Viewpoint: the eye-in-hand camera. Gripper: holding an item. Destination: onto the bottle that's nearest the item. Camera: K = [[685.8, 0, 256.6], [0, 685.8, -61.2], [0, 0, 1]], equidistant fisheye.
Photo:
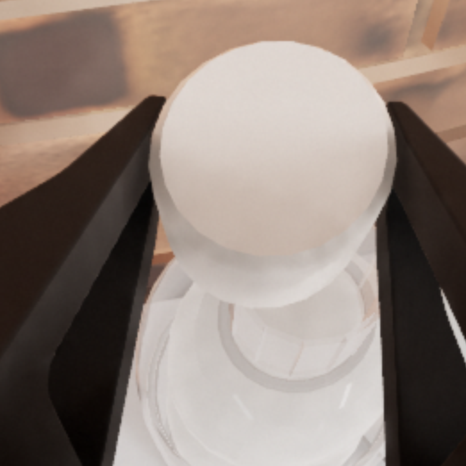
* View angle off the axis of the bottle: 23 degrees
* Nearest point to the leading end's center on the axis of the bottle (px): (325, 232)
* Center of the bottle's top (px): (312, 271)
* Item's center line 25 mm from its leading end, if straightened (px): (278, 129)
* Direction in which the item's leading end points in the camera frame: [-0.03, 0.64, 0.77]

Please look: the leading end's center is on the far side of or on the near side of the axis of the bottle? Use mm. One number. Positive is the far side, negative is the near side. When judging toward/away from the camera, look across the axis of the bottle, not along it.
3
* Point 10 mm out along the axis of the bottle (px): (319, 251)
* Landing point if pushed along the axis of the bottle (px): (259, 247)
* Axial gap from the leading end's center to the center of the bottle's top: 18 mm

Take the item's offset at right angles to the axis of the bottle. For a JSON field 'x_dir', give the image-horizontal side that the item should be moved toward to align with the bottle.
right

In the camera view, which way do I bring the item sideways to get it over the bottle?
To the right

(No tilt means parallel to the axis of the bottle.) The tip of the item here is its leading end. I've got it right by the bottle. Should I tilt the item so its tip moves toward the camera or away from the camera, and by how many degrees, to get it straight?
Tip toward the camera, 10°
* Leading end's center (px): (266, 206)
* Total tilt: 10 degrees
